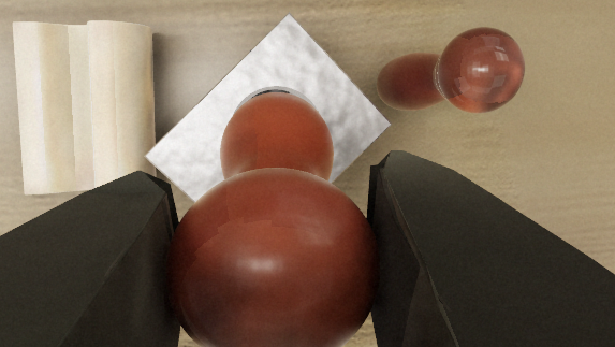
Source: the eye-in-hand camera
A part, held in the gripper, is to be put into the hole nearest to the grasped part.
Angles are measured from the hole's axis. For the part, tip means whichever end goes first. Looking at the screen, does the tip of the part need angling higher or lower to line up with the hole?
Lower
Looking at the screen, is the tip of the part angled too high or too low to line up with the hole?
Too high
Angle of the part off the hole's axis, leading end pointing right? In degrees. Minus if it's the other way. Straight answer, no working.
+2
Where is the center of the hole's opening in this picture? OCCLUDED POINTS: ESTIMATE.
(277, 134)
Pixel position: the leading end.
(277, 140)
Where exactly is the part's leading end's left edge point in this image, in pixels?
(226, 140)
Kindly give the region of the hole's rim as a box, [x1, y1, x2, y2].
[229, 85, 324, 180]
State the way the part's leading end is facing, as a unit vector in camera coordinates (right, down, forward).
[-0.08, -0.43, 0.90]
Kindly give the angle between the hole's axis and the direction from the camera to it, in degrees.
4
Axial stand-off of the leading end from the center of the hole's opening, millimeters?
Hard to tell when looking along the axis: probably 22 to 36 mm. A side view would help.
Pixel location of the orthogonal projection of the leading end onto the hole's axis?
(279, 140)
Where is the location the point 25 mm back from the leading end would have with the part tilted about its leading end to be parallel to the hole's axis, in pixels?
(280, 151)
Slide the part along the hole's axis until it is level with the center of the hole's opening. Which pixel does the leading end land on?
(276, 133)
